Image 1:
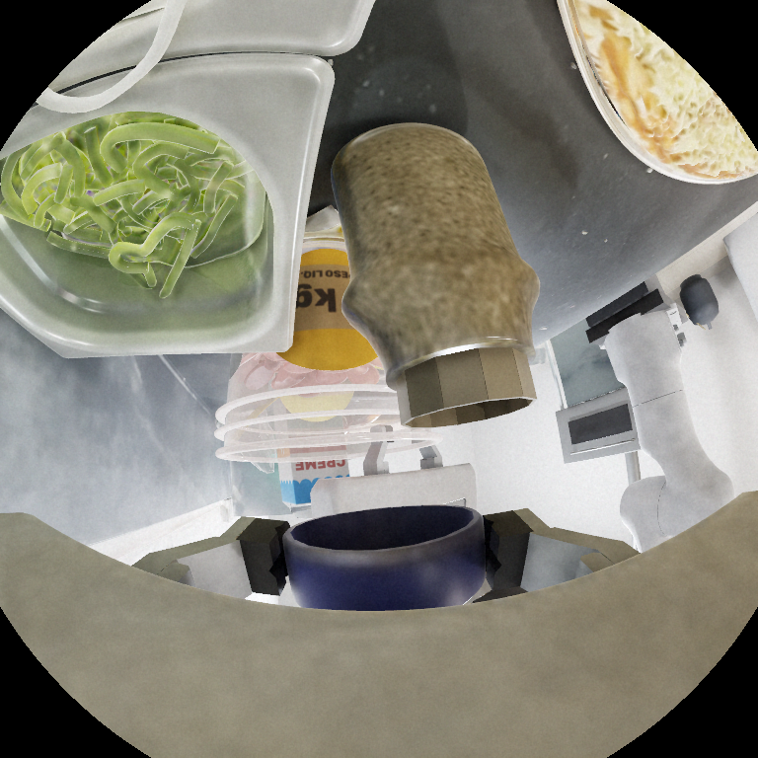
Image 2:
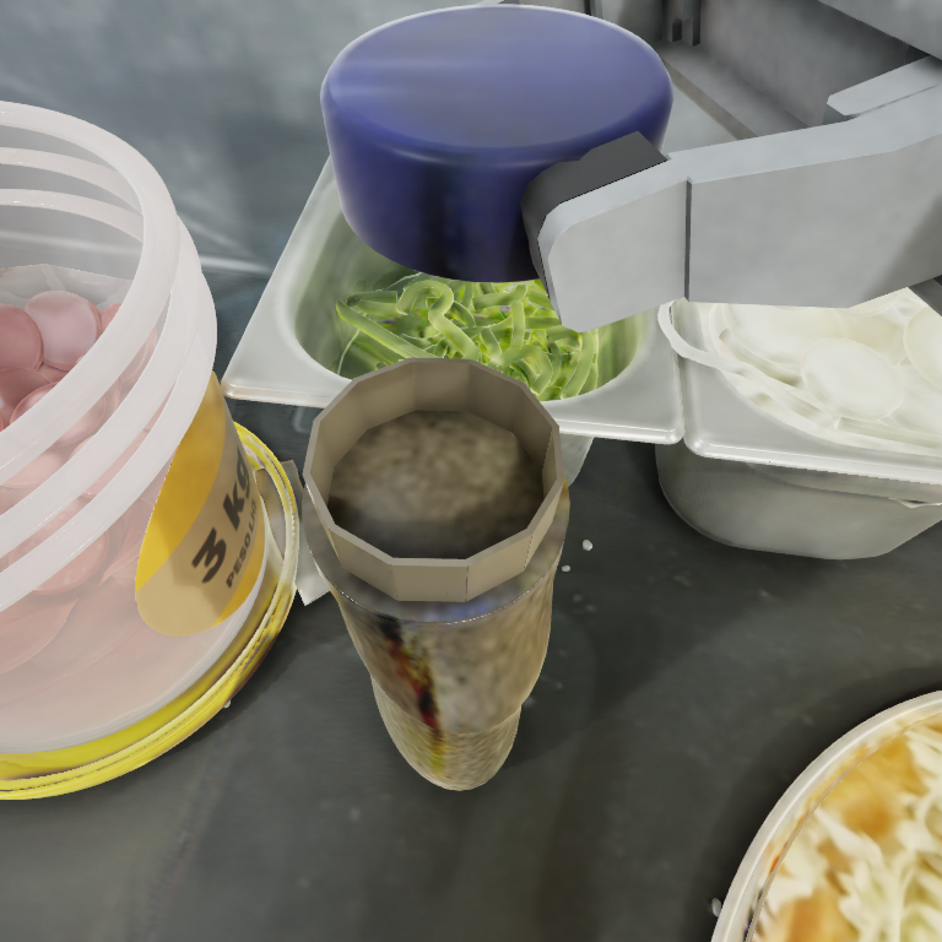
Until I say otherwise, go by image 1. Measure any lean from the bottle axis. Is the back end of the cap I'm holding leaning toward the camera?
No.
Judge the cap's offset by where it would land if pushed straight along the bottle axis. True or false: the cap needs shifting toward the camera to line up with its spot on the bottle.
False
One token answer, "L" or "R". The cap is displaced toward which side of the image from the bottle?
L
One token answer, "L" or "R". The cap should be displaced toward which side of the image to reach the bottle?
R
